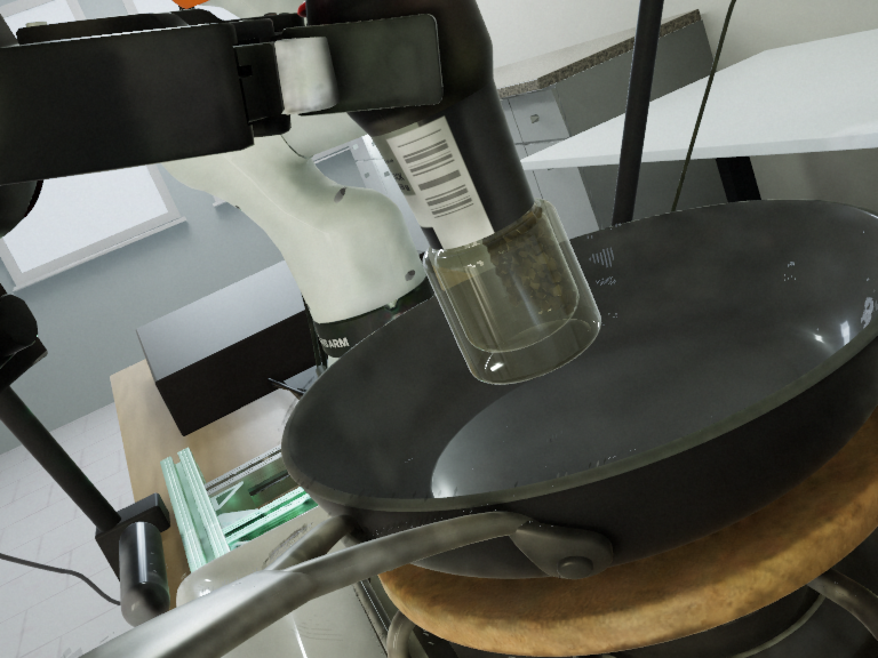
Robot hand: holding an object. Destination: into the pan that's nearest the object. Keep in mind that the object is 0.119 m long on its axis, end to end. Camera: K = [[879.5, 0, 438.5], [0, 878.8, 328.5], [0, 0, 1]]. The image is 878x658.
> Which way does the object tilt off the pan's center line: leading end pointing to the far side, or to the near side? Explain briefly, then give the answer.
If it were straight, the object would be seen about 70° from end-on
It's seen about 66° from end-on
Its rear end leans 70 - 66 = 4° to the near side, so its leading end points to the far side
So: Far side
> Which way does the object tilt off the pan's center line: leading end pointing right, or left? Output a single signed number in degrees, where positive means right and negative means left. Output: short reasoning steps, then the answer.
Leading end at [537, 349]
50 mm back along its center line: [472, 202]
If it were straight, that would be at [481, 196]
The difference has a component of 10.0 px left
At about 3.5 px/mm, that's 10.0 / 3.5 = 2.9 mm
Its rear end leans asin(2.9 / 50) = 3° that way, so its leading end points right
So: +3
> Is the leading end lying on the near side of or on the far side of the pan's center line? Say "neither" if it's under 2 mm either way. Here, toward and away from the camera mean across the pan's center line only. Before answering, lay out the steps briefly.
Leading end at [537, 349], pan at [569, 322]
Gap along the axis ≈ 4.0 mm
Pushed straight in, it lands at [542, 360]
Its miss has a component of 26.9 px to the near side
Scale that way ≈ 1.08 px/mm
Offset = 26.9 / 1.08 = 24.9 mm
So: Near side
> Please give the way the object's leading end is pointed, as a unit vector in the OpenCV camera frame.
[0.41, 0.84, 0.35]
